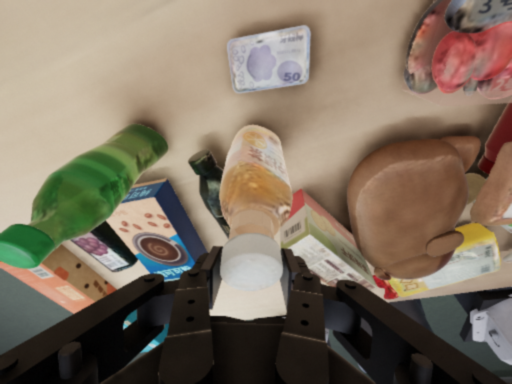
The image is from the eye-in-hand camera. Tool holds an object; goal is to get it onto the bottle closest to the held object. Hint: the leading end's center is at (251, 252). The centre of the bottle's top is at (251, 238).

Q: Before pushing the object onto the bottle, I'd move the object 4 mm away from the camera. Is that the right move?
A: Not yet. Tilt the object's back end 5° left, pivoting on its leading end. Then make that move, and guide it straight on.
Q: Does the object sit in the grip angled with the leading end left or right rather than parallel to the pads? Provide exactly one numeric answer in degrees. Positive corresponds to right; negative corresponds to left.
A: -4
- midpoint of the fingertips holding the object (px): (251, 264)
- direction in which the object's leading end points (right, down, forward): [-0.04, -0.59, 0.81]
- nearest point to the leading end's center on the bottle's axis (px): (250, 255)
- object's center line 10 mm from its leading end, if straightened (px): (250, 264)
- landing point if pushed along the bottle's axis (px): (252, 235)
